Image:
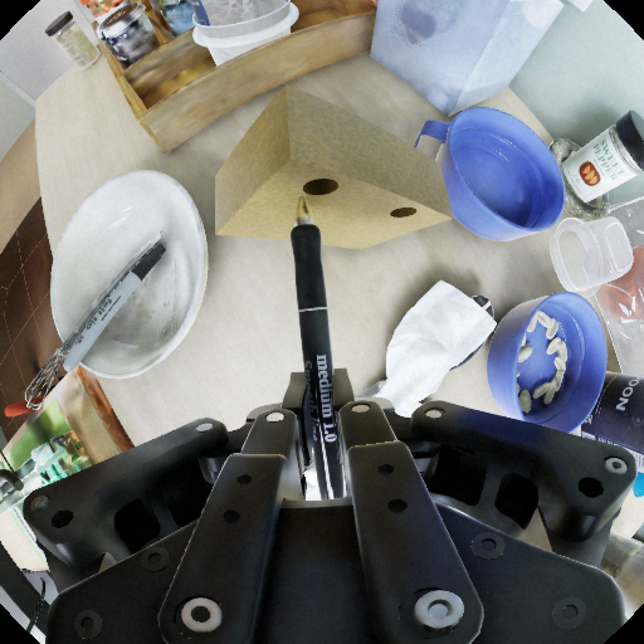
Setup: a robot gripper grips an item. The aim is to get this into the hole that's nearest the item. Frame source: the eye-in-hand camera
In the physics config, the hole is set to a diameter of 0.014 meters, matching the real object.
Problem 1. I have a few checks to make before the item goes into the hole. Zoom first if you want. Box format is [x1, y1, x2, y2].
[240, 170, 410, 340]
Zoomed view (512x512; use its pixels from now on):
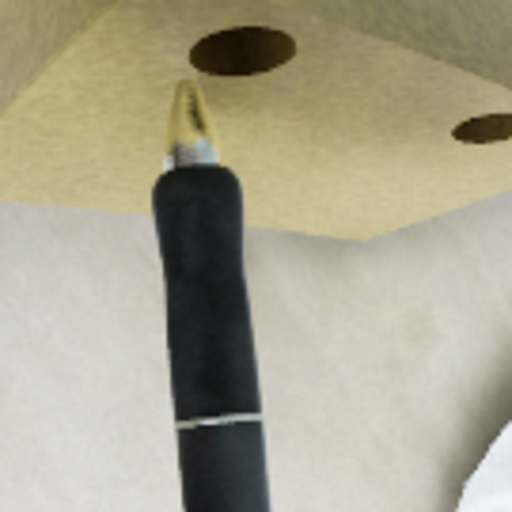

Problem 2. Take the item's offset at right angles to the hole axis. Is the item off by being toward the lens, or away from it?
Away from the lens, 7 mm.

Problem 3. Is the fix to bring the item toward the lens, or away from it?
Toward the lens, 7 mm.

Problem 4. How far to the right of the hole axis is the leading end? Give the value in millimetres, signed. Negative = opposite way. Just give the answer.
-8

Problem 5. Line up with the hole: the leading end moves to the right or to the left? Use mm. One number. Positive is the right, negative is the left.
+8

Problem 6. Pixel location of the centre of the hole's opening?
(242, 52)

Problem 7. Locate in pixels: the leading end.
(186, 82)

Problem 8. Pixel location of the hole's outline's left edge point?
(188, 58)

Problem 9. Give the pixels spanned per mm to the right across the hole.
7.8

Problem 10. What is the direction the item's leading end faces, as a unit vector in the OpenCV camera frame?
[-0.10, -1.00, 0.01]

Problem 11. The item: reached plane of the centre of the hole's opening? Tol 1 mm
Yes

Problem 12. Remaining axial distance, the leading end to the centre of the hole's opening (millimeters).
0 mm

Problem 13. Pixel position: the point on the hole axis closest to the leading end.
(242, 54)

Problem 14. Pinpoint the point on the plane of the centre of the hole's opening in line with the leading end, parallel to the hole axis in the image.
(186, 80)
